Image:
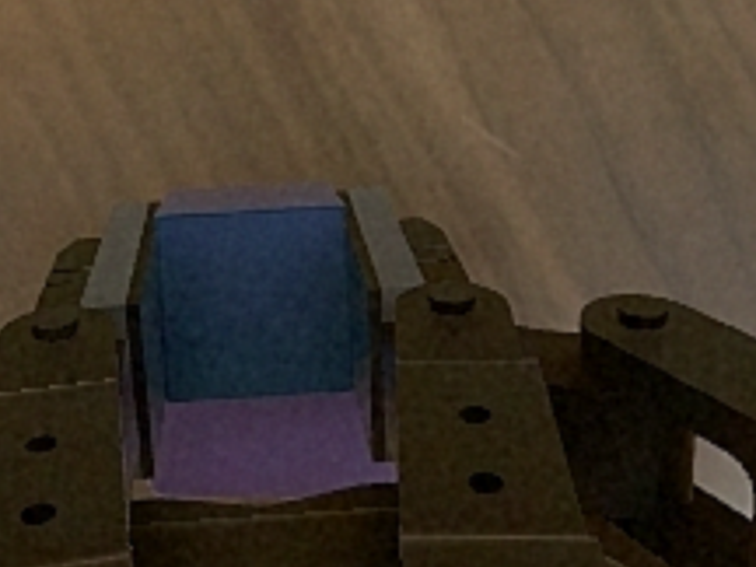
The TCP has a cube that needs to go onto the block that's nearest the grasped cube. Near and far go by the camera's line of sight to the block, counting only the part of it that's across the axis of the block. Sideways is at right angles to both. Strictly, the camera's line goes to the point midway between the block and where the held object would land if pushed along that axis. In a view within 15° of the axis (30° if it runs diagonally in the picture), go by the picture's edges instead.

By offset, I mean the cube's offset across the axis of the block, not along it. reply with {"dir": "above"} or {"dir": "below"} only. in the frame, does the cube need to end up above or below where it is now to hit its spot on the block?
{"dir": "below"}
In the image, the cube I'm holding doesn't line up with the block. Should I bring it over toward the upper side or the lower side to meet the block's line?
lower
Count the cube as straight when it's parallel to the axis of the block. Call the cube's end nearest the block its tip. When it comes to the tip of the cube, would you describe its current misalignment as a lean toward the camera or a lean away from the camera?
Away
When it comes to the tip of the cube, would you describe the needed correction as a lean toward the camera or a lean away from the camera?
Toward
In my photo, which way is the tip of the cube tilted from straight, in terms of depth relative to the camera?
Away from the camera
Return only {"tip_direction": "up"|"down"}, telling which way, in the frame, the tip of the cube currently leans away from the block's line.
{"tip_direction": "up"}
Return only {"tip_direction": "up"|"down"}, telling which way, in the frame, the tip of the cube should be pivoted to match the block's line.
{"tip_direction": "down"}
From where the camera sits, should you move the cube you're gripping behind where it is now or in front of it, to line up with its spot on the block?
In front
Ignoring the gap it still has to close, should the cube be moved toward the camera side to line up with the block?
Yes
